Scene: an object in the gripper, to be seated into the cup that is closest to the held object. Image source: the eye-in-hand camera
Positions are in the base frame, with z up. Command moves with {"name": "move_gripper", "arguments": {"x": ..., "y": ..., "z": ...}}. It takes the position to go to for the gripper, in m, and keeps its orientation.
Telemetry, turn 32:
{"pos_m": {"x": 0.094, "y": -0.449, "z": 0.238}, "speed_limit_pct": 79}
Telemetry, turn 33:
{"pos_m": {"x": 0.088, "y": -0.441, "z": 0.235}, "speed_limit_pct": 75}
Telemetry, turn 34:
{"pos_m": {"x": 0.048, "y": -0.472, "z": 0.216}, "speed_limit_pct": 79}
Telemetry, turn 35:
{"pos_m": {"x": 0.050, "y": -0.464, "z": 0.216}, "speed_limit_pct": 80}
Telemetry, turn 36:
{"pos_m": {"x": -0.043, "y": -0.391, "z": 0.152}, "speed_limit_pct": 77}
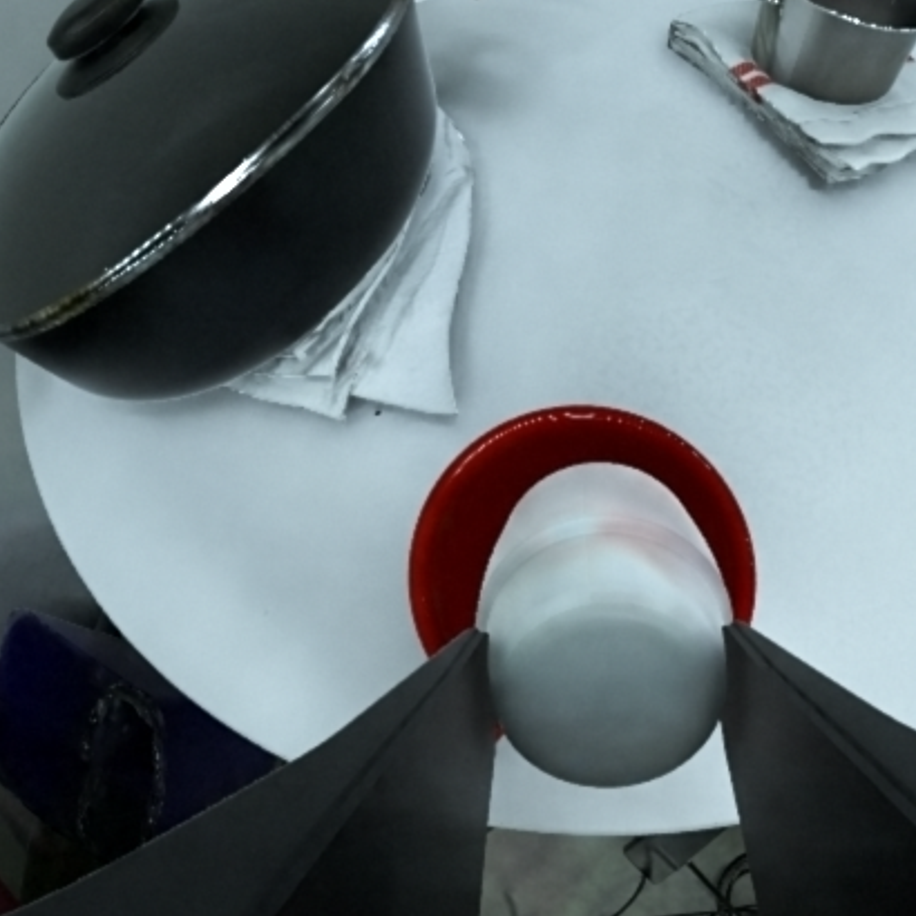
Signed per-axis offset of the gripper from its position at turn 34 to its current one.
{"x": -0.091, "y": 0.081, "z": -0.064}
